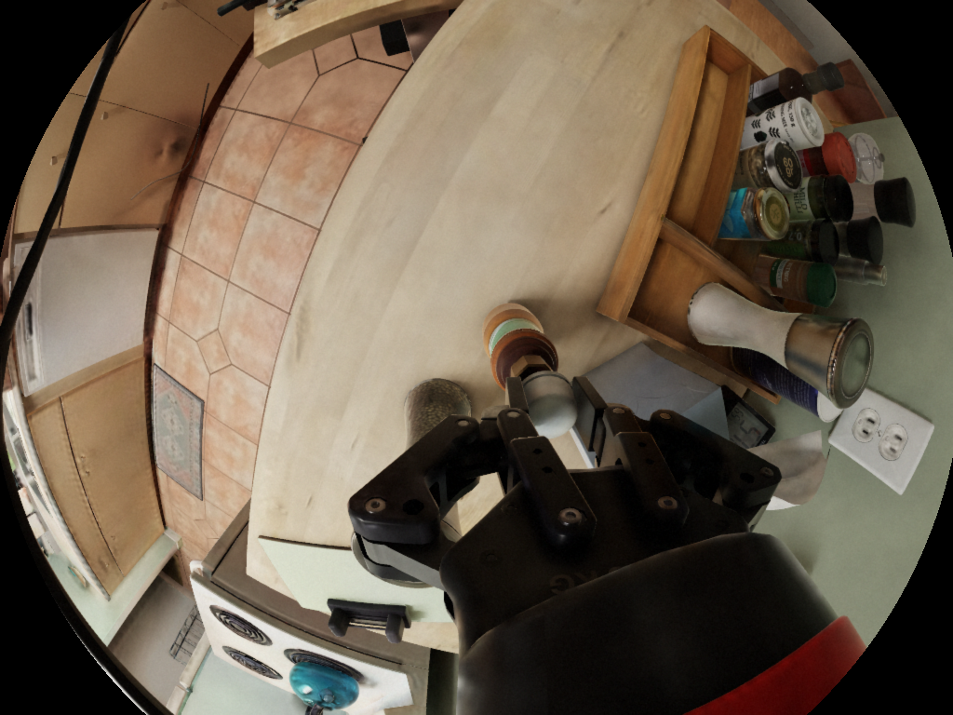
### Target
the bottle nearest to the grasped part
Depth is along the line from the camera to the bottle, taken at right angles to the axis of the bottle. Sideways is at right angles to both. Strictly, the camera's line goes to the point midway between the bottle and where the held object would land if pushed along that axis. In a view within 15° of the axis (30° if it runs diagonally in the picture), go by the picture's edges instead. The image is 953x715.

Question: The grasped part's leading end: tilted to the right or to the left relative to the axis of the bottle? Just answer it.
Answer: Right

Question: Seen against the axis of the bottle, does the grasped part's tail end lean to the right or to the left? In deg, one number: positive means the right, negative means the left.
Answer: -7

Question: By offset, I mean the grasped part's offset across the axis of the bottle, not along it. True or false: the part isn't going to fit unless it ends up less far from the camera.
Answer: True

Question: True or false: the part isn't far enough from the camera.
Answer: False

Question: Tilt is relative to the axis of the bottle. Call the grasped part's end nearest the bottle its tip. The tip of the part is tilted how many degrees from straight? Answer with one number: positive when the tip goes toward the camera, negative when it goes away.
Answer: +10°

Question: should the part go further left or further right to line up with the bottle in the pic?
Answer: further left

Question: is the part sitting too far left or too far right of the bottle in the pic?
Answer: too far right

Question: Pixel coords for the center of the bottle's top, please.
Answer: [535, 384]

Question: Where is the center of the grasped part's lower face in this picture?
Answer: [544, 395]

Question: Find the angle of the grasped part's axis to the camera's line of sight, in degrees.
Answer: 36°

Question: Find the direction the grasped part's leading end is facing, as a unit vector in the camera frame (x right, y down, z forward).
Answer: [0.01, -0.47, 0.88]

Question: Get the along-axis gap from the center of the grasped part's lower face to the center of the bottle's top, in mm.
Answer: 9.0 mm

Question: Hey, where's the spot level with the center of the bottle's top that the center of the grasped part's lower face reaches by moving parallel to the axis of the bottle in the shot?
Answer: [540, 389]
